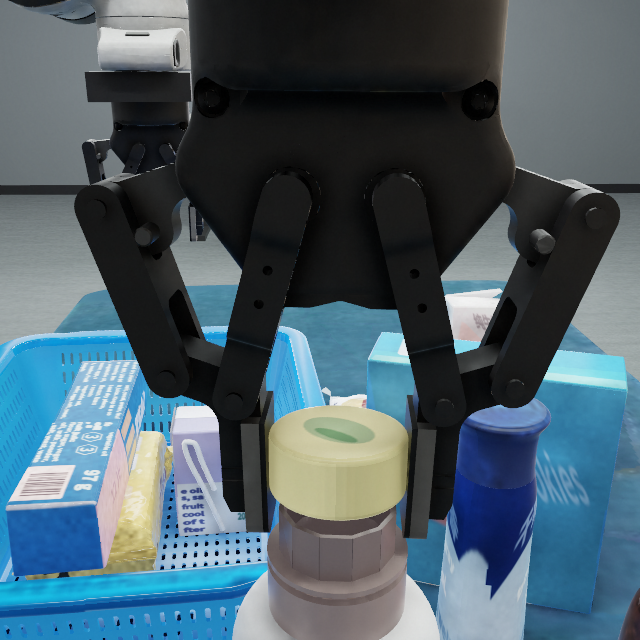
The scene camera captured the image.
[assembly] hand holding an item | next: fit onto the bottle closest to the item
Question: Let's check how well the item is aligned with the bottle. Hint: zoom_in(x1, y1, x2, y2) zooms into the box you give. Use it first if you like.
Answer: zoom_in(180, 370, 410, 600)
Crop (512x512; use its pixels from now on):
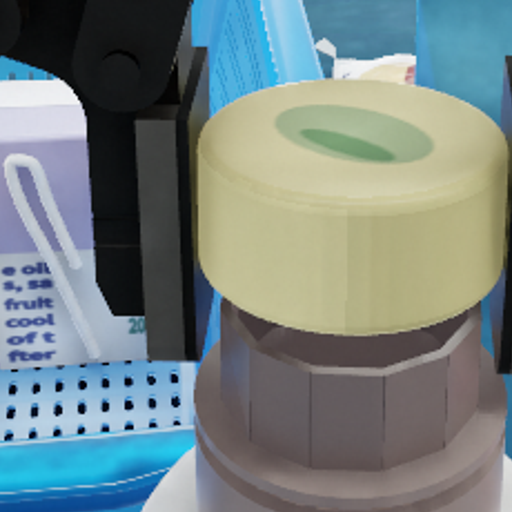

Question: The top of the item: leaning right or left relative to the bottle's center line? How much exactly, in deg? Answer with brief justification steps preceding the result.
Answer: Bottom at (350, 258)
10 mm back along its center line: (351, 189)
If it were straight, that would be at (351, 192)
The difference has a component of 0.2 px right
At about 7.67 px/mm, that's 0.2 / 7.67 = 0.0 mm
Its top leans asin(0.0 / 10) = 0° that way
Final answer: 0°

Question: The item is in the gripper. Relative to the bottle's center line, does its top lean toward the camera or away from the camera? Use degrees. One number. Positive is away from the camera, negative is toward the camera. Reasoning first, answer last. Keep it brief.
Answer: If it were straight, the item would be seen about 57° from end-on
It's seen about 62° from end-on
Its top leans 62 - 57 = 5° away from the camera, so its bottom points toward the camera
Final answer: 5

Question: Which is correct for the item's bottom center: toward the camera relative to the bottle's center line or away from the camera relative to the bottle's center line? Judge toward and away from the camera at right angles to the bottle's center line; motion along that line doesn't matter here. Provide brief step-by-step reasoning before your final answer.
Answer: Bottom at (350, 258), bottle at (350, 293)
Gap along the axis ≈ 2.5 mm
Pushed straight on, it lands at (350, 274)
Its miss has a component of 18.4 px away from the camera
Scale that way ≈ 4.41 px/mm
Offset = 18.4 / 4.41 = 4.2 mm
Final answer: away
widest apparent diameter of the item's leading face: 303 px
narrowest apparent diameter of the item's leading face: 149 px
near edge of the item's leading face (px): (349, 340)
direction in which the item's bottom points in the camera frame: [-0.01, 0.97, 0.26]
